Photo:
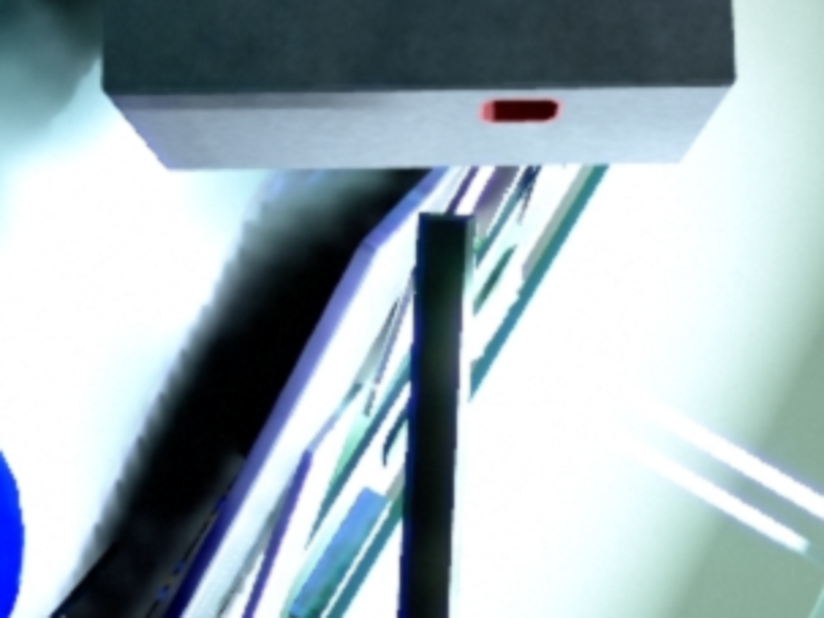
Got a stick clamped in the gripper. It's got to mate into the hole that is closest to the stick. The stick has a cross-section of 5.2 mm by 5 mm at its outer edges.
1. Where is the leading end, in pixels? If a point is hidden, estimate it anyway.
(447, 217)
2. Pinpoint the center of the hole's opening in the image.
(520, 111)
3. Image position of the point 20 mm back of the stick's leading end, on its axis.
(436, 440)
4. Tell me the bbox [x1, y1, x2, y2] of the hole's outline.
[483, 99, 558, 121]
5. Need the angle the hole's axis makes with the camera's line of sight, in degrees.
73
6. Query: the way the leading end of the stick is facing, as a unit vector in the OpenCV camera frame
[0.05, -0.99, 0.14]
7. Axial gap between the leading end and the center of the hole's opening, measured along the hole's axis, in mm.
11 mm
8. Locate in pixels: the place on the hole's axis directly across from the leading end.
(522, 226)
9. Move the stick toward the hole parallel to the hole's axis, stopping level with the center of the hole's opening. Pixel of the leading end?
(445, 98)
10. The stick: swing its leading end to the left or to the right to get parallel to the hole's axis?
Left
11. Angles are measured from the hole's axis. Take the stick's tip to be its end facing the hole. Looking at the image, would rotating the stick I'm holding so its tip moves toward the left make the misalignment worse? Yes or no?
No
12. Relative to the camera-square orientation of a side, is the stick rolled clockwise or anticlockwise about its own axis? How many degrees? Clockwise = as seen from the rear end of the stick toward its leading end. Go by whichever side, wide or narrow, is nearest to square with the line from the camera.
2° anticlockwise
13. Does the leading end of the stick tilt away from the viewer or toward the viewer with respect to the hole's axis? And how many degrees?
0°
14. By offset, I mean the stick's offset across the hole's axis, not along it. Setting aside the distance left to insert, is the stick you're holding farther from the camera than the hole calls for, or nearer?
Nearer
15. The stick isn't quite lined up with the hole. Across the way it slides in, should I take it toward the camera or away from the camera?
away
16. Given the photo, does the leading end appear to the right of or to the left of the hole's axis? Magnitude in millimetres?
7 mm left
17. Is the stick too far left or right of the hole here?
left
